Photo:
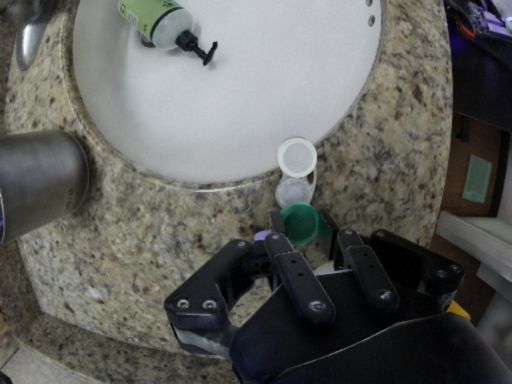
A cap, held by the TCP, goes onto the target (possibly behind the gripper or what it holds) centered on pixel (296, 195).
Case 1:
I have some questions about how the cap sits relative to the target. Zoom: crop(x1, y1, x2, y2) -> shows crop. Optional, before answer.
crop(240, 170, 340, 270)
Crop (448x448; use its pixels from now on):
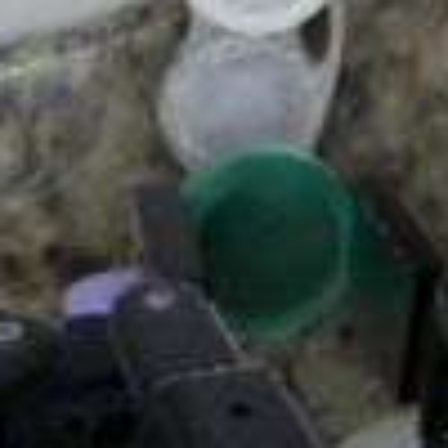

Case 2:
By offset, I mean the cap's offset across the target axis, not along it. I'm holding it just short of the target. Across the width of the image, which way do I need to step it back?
To the right.

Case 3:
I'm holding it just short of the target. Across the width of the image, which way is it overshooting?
To the left.

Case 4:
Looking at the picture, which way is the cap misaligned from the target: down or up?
Down
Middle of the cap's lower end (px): (257, 229)
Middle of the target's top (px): (251, 116)
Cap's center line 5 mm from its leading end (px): (263, 240)
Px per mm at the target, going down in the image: 5.4
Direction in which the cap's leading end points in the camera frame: [-0.02, -0.23, 0.97]
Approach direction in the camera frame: [-0.03, -0.23, 0.97]

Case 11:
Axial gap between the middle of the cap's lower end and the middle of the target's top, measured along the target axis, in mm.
Can't tell exactly at this size: roughly 12 to 32 mm. A closer look would help.
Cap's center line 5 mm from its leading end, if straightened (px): (263, 240)
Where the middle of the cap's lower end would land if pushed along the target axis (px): (235, 191)
